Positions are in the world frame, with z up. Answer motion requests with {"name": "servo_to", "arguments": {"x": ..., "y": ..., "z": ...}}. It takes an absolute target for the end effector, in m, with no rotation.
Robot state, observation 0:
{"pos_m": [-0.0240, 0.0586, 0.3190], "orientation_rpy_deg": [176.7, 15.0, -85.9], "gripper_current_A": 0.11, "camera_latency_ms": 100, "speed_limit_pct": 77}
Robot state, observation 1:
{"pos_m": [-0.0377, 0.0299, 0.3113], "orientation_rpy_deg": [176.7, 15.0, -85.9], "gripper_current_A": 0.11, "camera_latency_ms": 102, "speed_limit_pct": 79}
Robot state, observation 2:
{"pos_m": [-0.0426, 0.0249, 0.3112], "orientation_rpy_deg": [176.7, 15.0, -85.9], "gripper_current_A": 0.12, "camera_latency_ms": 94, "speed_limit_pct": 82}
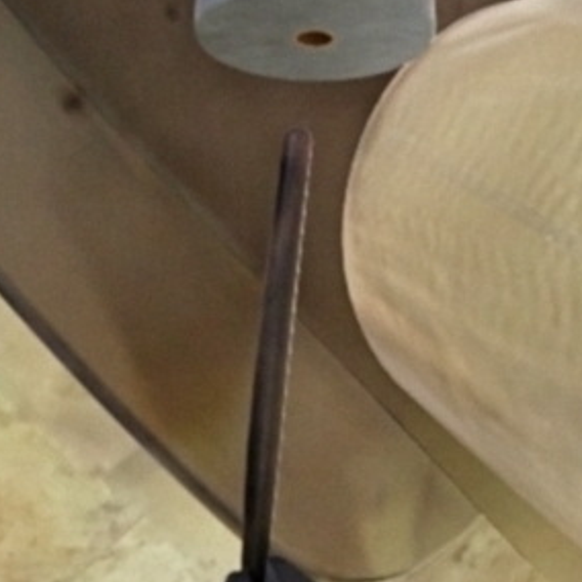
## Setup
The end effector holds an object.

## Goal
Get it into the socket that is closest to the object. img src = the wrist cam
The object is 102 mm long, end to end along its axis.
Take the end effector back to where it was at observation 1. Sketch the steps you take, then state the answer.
Now at [-0.0426, 0.0249, 0.3112]
Move by [0.0049, 0.0050, 0.0001]
x: -0.0426 + 0.0049 = -0.0377
y: 0.0249 + 0.0050 = 0.0299
z: 0.3112 + 0.0001 = 0.3113
Answer: {"name": "servo_to", "arguments": {"x": -0.0377, "y": 0.0299, "z": 0.3113}}
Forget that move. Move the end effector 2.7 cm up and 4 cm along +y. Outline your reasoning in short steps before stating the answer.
Now at [-0.0426, 0.0249, 0.3112]
Move by [0.0000, 0.0400, 0.0270]
x: -0.0426 + 0.0000 = -0.0426
y: 0.0249 + 0.0400 = 0.0649
z: 0.3112 + 0.0270 = 0.3382
Answer: {"name": "servo_to", "arguments": {"x": -0.0426, "y": 0.0649, "z": 0.3382}}
